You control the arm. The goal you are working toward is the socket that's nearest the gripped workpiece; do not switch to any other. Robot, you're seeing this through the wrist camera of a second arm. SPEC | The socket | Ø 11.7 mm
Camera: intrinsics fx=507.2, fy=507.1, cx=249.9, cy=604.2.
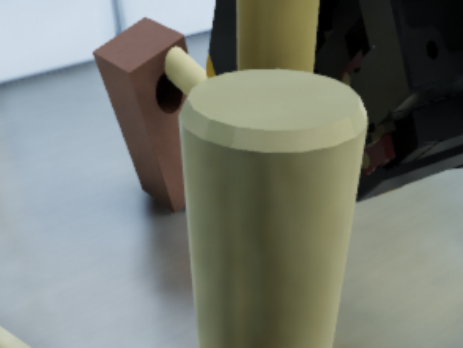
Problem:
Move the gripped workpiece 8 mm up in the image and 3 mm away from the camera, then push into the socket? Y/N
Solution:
No. That move goes the wrong way. Swing the gripped workpiece's back end 8° up in the image and 5° towards the camera, pivoting on its leading end. Shift the gripped workpiece 8 mm down in the image and 3 mm away from the camera. Then guide it straight in.
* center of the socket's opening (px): [169, 93]
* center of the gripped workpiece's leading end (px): [174, 63]
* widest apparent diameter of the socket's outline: 42 px
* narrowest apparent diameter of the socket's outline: 27 px
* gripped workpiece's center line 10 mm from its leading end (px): [189, 77]
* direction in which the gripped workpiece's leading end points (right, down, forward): [-0.58, -0.77, 0.26]
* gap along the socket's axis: 5 mm
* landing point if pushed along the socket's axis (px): [167, 59]
